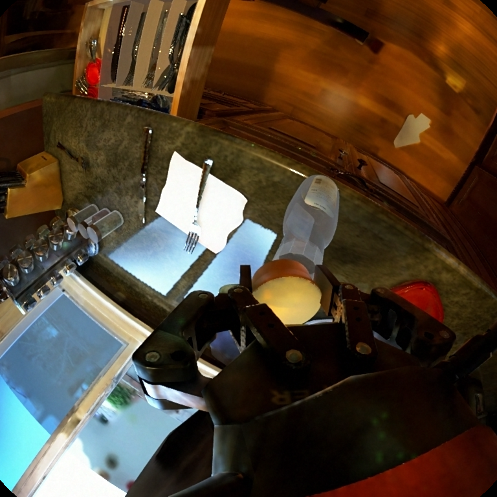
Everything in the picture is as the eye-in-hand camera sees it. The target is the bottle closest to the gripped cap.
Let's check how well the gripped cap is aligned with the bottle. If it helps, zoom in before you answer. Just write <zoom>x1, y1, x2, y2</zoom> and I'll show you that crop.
<zoom>210, 210, 340, 340</zoom>
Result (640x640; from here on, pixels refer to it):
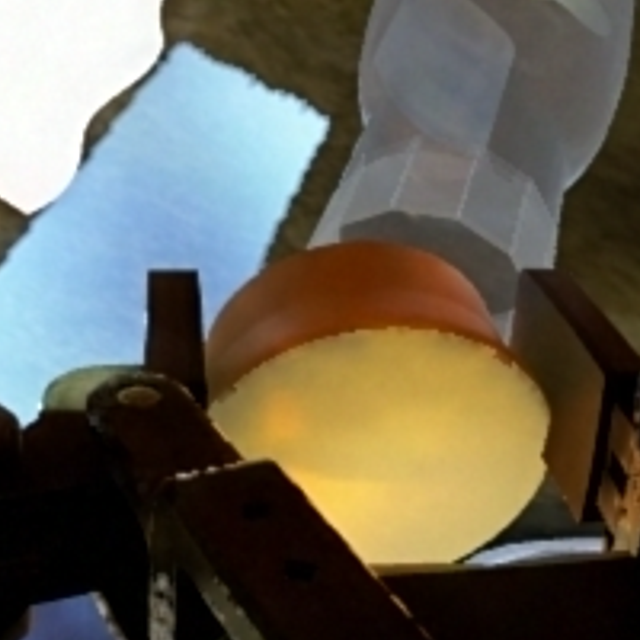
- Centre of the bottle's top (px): (419, 308)
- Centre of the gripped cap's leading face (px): (349, 360)
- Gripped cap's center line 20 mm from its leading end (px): (367, 453)
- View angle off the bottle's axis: 41°
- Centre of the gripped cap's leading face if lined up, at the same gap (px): (399, 365)
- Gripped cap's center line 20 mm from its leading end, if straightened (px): (311, 452)
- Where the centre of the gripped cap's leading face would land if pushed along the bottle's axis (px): (372, 303)
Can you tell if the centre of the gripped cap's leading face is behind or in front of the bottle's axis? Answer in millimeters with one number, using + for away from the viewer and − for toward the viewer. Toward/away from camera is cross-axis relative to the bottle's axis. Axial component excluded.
2.6
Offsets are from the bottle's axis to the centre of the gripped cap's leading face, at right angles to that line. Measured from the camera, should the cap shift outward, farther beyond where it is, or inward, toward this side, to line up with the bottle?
Inward
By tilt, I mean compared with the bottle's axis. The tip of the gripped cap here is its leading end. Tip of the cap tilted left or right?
Left
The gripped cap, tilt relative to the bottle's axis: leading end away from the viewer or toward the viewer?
Away
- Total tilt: 23°
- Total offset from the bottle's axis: 7.8 mm
